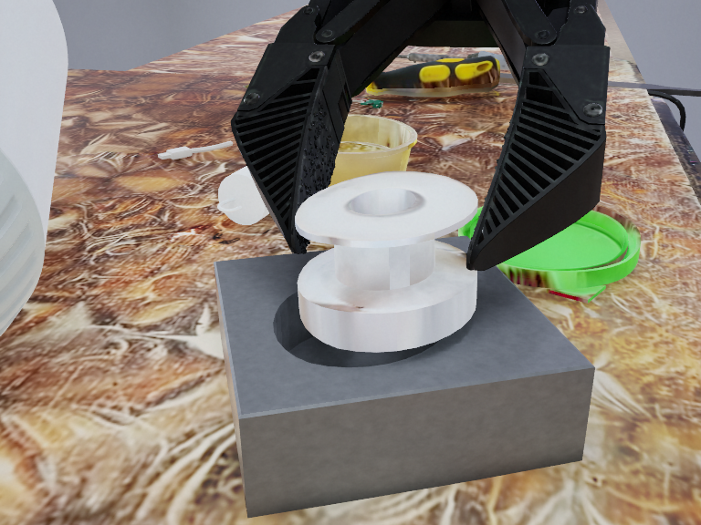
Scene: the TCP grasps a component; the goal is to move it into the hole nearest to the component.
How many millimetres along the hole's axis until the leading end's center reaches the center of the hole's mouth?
5.4 mm
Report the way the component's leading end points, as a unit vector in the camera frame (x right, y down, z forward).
[0.04, 0.90, 0.44]
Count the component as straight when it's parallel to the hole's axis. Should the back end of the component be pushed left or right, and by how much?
Right, 2°
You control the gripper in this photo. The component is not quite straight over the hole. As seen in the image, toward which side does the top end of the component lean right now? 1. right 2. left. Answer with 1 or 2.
2
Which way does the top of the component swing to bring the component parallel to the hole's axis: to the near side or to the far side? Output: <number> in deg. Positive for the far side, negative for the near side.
2
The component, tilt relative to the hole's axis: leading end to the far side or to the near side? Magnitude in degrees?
Far side, 2°
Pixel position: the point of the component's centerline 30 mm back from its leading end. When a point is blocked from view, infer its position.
(380, 205)
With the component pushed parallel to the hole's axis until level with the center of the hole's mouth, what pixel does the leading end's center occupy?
(383, 318)
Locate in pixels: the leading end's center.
(383, 301)
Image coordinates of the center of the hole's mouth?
(357, 317)
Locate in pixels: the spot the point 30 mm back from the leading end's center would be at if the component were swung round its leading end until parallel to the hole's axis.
(384, 204)
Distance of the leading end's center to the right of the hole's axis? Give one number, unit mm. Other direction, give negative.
7.5
